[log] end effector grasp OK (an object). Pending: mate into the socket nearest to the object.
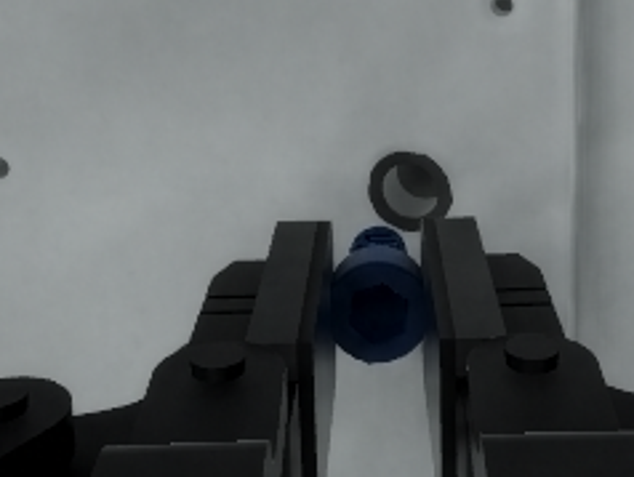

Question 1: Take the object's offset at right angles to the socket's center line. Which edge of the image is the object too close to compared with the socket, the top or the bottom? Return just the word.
bottom
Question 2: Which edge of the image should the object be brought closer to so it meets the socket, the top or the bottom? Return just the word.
top
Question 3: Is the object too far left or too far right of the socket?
left
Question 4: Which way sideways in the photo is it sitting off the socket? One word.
left
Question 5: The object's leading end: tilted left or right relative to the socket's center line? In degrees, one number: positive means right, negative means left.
-14
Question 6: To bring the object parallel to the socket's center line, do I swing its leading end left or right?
Right
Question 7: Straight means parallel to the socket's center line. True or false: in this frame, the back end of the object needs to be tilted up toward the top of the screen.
False
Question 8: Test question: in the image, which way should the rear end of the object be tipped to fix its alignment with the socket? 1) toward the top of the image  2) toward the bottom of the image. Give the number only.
2
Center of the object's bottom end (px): (378, 252)
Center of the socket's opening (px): (409, 191)
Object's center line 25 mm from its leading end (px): (377, 305)
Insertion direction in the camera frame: [0.22, -0.20, 0.96]
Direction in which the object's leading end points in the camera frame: [-0.03, -0.09, 1.00]
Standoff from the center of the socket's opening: 11 mm
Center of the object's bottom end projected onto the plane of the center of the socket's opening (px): (397, 226)
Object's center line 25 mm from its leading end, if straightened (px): (328, 325)
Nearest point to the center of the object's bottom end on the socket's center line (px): (391, 216)
